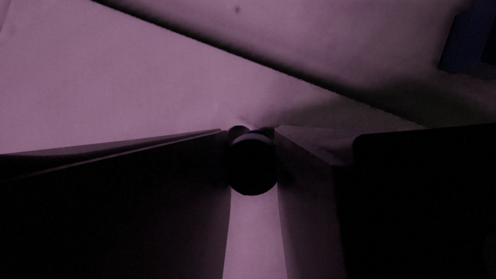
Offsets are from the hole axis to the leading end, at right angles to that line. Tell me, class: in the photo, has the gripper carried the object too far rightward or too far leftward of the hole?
It has carried it too far rightward.
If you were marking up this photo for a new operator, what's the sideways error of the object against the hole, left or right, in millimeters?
Right, 4.7 mm
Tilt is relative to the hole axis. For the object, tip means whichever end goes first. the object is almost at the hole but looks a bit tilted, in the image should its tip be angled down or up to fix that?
its tip should be angled down.
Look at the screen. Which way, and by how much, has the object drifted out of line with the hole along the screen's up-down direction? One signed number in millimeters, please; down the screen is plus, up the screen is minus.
+0.7 mm
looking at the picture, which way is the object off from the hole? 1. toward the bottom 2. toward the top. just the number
1
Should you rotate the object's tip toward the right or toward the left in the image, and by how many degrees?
Toward the left, 2°
